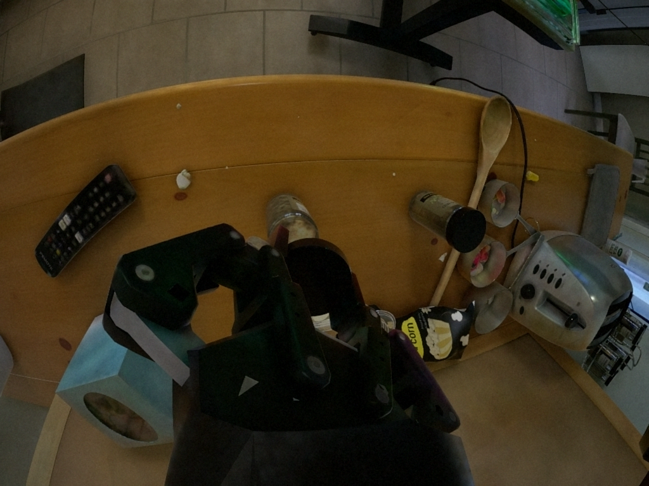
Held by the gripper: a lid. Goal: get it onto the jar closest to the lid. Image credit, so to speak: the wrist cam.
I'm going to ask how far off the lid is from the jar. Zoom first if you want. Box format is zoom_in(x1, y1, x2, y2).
zoom_in(190, 150, 380, 340)
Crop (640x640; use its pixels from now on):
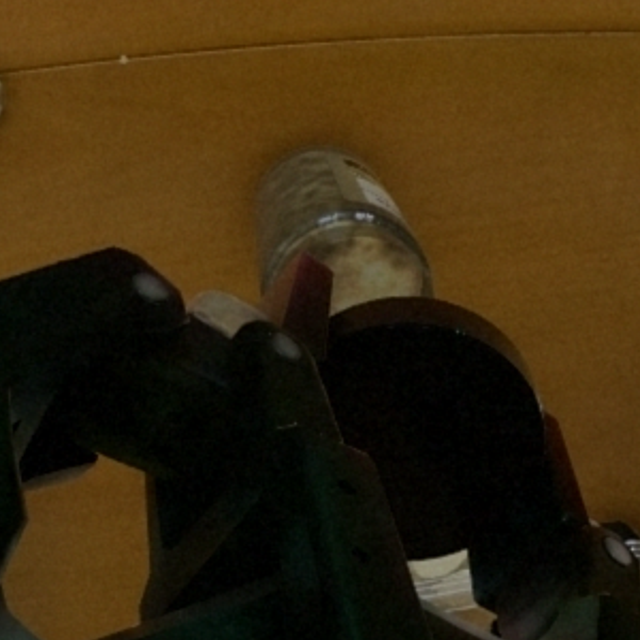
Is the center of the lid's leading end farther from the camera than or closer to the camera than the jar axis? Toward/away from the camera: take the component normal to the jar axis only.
Closer
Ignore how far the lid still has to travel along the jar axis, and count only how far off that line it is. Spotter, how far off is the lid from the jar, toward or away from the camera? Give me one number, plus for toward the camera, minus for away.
+3.7 mm
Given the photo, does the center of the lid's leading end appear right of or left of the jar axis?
Right
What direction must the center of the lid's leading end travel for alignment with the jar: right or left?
Left
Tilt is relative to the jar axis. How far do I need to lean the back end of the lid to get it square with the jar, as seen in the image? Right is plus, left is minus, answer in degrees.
9°
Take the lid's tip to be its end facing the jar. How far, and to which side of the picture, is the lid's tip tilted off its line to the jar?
9° to the right
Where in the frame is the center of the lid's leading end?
(405, 418)
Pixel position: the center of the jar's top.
(354, 316)
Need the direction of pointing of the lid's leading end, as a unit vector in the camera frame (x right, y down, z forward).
[-0.06, -0.40, 0.92]
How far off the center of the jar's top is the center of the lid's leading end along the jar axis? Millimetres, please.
53.8 mm
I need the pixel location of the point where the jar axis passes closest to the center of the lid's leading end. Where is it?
(398, 441)
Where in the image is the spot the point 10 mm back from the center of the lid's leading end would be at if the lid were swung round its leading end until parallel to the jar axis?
(417, 450)
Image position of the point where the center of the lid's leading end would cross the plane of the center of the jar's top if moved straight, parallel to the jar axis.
(359, 297)
